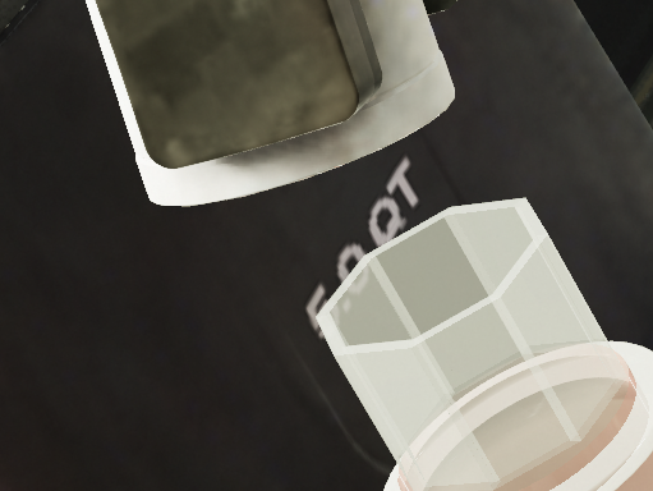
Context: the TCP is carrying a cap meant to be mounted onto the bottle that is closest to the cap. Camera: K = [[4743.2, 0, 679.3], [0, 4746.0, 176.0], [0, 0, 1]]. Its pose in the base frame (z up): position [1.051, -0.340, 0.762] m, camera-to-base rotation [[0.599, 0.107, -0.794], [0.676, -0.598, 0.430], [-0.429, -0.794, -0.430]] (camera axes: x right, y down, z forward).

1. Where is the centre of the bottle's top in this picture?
(431, 275)

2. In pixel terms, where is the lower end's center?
(302, 146)

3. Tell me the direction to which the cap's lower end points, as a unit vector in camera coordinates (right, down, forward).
[0.30, 0.93, 0.23]

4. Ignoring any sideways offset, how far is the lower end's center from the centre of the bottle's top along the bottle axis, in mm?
20 mm

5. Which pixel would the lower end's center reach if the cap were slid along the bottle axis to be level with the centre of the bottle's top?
(400, 314)

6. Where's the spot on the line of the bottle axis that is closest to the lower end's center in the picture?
(335, 107)

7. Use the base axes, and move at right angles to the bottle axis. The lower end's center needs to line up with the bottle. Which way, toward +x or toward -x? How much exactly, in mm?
-x, 2 mm

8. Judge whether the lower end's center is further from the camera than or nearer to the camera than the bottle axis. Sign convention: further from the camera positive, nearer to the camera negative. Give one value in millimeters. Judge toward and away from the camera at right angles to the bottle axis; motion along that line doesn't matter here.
-4

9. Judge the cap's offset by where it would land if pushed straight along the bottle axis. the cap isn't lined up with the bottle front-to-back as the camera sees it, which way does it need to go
back, away from the camera

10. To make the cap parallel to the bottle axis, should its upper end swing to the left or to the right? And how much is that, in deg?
Left, 11 degrees

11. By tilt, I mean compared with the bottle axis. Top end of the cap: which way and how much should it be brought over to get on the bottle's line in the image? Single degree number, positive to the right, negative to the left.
-11°

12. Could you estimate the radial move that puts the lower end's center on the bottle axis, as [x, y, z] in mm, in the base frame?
[-2.0, 5.8, 0.0]

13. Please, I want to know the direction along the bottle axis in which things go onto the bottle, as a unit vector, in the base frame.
[0.00, 0.00, -1.00]

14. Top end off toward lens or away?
away

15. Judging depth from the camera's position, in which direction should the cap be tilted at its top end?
Toward the camera's position
